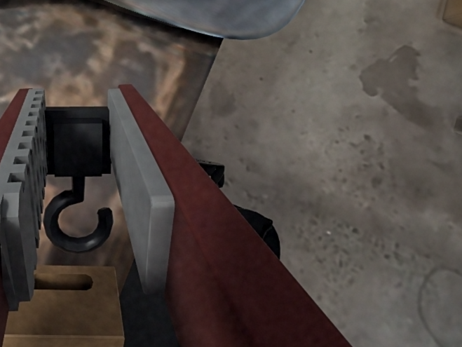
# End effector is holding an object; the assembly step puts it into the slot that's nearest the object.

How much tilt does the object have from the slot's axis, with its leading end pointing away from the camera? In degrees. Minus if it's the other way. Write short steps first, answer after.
If it were straight, the object would be seen about 38° from end-on
It's seen about 48° from end-on
Its back end leans 48 - 38 = 10° away from the camera, so its leading end points toward the camera
Answer: -10
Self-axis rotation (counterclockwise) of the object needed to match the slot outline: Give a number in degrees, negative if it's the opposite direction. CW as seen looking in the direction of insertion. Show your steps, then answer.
Across its leading end, its midline runs from (61, 252) to (94, 251)
Matched to the slot, that would run from (61, 252) to (94, 251)
So it's rolled about 0°
Answer: 0
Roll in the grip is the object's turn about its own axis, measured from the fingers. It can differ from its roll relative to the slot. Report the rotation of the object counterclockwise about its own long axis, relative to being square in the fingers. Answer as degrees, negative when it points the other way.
-1
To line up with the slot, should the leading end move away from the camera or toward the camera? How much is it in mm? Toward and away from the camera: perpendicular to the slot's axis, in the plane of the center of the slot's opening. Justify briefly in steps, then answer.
Leading end at (78, 252), slot at (60, 281)
Gap along the axis ≈ 17.3 mm
Pushed straight in, it lands at (76, 291)
Its miss has a component of 9.6 px toward the camera
Scale that way ≈ 3.28 px/mm
Offset = 9.6 / 3.28 = 2.9 mm
Answer: away, 2.9 mm
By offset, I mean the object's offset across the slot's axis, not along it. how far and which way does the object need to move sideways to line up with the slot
5.0 mm left
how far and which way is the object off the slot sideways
5.0 mm right
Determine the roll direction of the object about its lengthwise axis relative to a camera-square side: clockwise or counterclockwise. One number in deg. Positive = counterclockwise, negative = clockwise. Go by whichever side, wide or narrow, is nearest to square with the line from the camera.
1
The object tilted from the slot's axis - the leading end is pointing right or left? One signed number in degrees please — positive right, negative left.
2
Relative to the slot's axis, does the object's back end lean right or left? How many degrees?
left, 2 degrees
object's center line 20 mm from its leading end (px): (77, 189)
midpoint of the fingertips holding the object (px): (77, 119)
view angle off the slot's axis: 34 degrees
